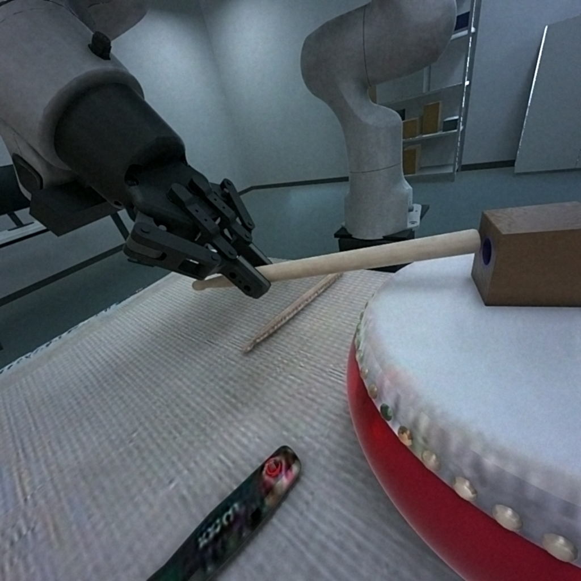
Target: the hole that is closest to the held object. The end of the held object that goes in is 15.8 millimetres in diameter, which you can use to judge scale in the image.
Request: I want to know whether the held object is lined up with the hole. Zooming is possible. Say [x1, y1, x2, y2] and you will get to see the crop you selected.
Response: [370, 170, 500, 300]
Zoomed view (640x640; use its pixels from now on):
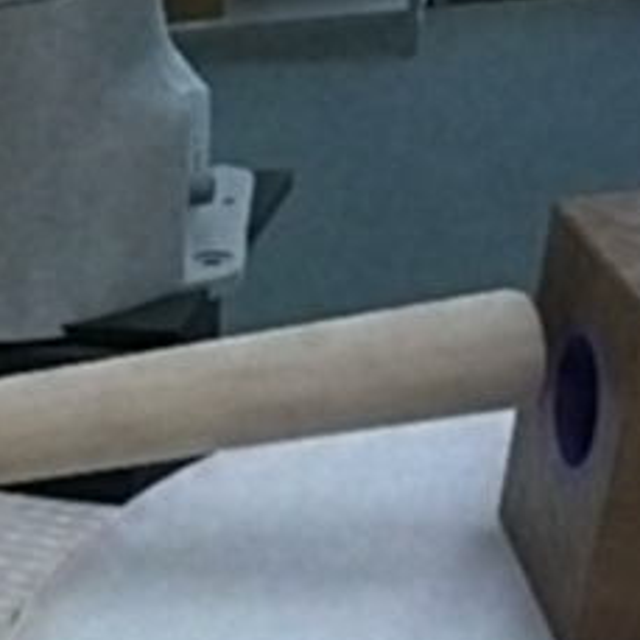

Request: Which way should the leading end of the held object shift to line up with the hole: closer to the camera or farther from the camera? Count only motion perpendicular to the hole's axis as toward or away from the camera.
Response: Closer

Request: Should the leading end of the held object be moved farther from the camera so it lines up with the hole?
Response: No

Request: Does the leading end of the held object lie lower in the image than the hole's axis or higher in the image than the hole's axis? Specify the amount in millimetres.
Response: Higher, 7.4 mm

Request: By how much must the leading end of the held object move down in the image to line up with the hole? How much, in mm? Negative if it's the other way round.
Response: 7.4

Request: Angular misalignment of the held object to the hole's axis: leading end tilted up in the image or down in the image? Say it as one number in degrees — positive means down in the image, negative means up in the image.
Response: -6

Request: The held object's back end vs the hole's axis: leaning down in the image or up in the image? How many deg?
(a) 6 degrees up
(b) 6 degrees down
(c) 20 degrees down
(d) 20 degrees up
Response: b

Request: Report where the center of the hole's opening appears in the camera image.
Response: (575, 401)

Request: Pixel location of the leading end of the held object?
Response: (531, 346)

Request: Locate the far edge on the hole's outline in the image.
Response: (553, 401)

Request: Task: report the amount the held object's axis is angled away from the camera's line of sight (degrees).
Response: 77 degrees

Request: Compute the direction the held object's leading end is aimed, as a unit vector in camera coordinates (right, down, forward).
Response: [0.91, -0.11, -0.40]

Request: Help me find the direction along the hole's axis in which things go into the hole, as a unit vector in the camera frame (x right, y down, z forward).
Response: [0.93, -0.01, -0.37]

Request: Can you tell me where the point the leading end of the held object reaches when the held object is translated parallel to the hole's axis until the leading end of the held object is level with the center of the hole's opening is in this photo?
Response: (558, 344)

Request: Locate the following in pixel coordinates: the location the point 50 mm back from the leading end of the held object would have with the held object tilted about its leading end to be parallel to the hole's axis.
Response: (122, 374)
